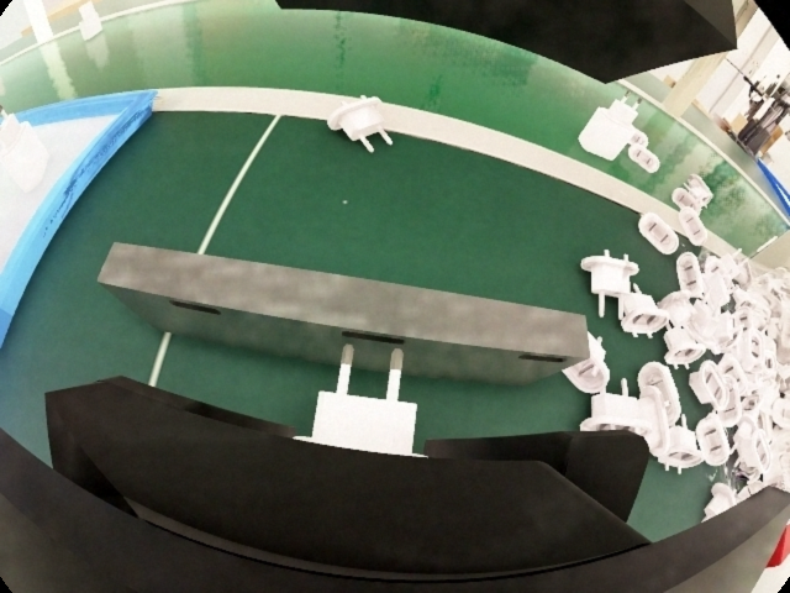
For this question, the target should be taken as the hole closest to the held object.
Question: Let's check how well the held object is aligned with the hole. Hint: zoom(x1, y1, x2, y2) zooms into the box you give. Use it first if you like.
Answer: zoom(280, 290, 440, 450)
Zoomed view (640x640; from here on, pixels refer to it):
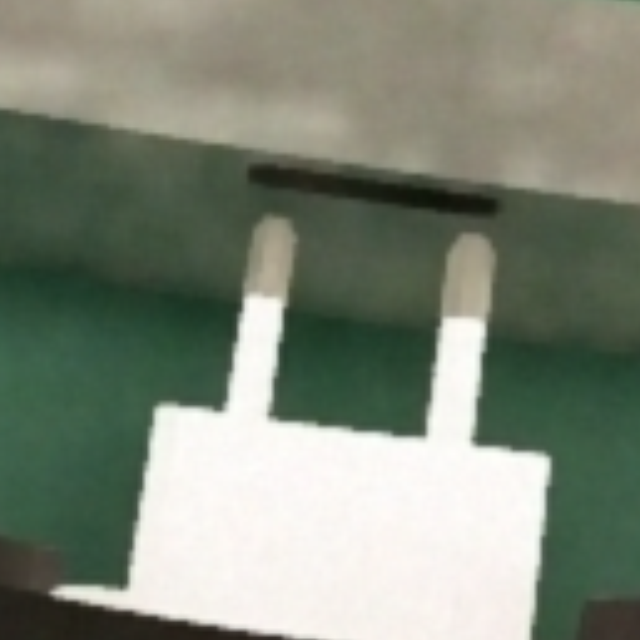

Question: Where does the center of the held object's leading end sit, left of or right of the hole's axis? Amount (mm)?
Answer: 0.4 mm right

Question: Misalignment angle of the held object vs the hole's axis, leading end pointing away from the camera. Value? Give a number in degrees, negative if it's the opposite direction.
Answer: -6.0

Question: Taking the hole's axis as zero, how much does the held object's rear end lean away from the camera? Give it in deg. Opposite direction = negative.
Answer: 6.0

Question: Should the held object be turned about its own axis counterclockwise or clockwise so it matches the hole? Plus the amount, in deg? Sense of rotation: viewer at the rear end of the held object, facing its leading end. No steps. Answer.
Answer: 19.2° clockwise
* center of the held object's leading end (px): (373, 227)
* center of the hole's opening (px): (373, 191)
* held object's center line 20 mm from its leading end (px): (341, 459)
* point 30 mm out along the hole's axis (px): (332, 537)
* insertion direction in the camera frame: [0.09, -0.89, 0.44]
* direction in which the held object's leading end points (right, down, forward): [0.12, -0.93, 0.34]
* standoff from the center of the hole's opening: 3.3 mm
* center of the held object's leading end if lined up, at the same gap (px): (369, 227)
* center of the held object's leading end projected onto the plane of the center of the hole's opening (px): (377, 191)
